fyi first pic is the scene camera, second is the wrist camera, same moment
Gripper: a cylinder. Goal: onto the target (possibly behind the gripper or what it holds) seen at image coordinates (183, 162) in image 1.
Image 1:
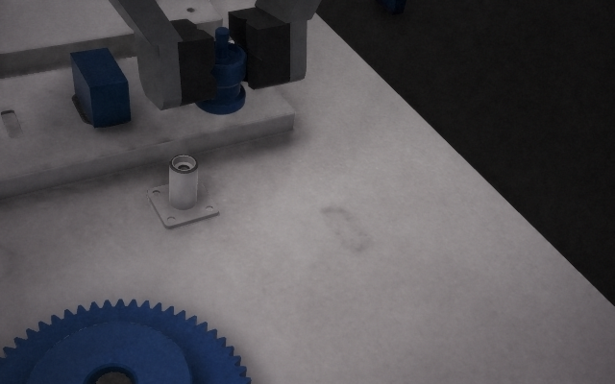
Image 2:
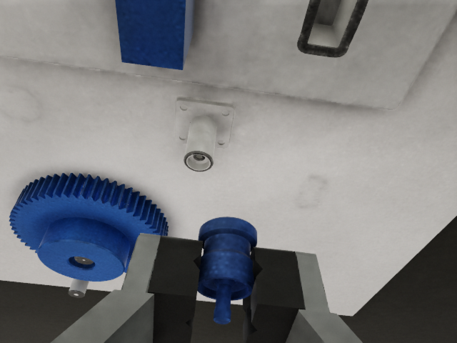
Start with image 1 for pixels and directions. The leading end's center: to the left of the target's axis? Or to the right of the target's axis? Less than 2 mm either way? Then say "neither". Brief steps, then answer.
Leading end at [219, 100], target at [183, 162]
Gap along the axis ≈ 20.8 mm
Pushed straight on, it lands at [216, 157]
Its miss has a component of 32.0 px right
Scale that way ≈ 3.43 px/mm
Offset = 32.0 / 3.43 = 9.3 mm
So: Right
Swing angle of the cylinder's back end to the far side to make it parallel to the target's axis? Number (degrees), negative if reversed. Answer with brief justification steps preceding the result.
Leading end at [219, 100]
20 mm back along its center line: [222, 37]
If it were straight, that would be at [222, 37]
The difference has a component of 0.0 px to the near side
At about 2.02 px/mm, that's 0.0 / 2.02 = 0.0 mm
Its back end leans asin(0.0 / 20) = 0° that way
So: 0
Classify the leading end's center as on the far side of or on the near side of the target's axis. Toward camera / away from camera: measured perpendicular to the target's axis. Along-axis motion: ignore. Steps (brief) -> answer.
Image 1: leading end at [219, 100], target at [183, 162]
Image 2: leading end at [228, 231], target at [198, 162]
Let g be the gap along the axis, d the offset away from image 1's camera, and s the offset to the right in image 1
s ≈ 9.3 mm
In image 1 it looks 17.6 mm out along the axis: 0.76 g + 0.65 d - 0.02 s = 17.6
In image 2 it looks 15.9 mm out along the axis: 0.74 g - 0.62 d + 0.26 s = 15.9
Solving: g = 20.8 mm, d = 3.1 mm
So: Far side
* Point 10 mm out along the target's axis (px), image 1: [184, 136]
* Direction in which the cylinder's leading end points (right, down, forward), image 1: [-0.13, 0.73, 0.67]
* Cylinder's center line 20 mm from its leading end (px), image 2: [223, 311]
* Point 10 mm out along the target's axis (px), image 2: [194, 190]
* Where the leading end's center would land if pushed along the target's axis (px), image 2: [232, 169]
